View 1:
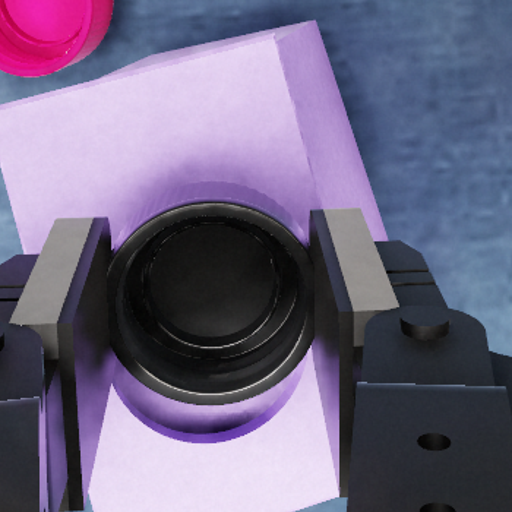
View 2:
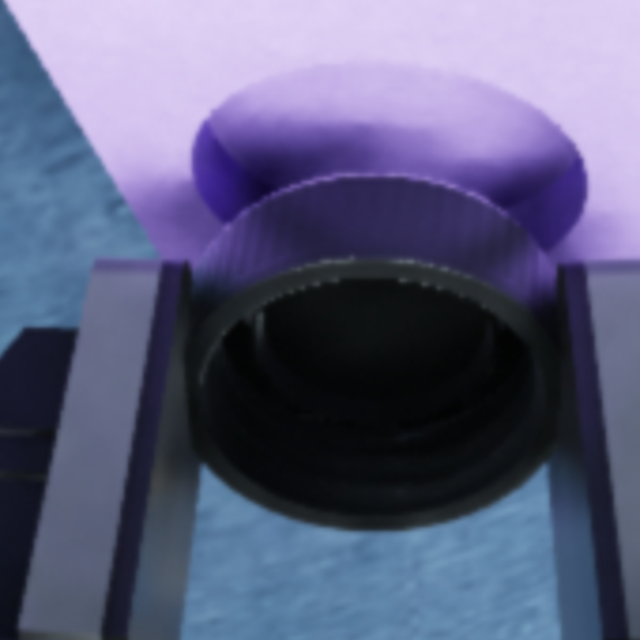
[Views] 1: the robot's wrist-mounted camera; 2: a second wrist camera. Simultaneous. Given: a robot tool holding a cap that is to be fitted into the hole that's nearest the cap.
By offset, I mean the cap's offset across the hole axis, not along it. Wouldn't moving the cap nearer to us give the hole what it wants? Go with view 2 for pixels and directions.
Yes

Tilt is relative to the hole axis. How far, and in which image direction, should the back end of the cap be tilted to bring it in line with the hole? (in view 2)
3° to the left

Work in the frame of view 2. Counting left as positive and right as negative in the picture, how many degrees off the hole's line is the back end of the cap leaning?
-3°

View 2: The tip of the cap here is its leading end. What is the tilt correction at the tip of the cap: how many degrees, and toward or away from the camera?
17° toward the camera

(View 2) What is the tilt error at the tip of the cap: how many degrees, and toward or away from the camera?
17° away from the camera
